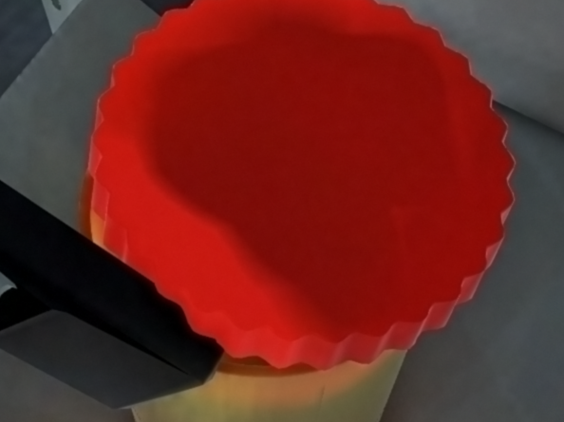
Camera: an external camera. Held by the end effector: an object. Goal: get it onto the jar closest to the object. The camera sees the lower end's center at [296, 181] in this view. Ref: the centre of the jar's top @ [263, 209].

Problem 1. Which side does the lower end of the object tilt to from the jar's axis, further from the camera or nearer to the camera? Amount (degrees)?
1.2 degrees further
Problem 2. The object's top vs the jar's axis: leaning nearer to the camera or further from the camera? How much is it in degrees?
1.2 degrees nearer
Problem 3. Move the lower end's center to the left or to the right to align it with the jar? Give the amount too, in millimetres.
4 mm left
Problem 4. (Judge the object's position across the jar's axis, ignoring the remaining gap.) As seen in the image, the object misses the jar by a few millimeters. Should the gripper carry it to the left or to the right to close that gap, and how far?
To the left, 4 mm
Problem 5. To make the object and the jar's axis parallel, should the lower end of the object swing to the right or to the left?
Right
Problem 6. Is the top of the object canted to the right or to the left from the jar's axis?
Right
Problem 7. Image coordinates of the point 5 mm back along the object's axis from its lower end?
[303, 160]
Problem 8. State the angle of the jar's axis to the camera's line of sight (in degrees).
31.3
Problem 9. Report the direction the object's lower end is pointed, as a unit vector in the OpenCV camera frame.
[-0.11, 0.50, 0.86]
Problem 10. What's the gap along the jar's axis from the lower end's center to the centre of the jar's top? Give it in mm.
4 mm
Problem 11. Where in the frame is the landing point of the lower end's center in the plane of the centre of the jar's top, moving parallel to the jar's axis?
[295, 196]
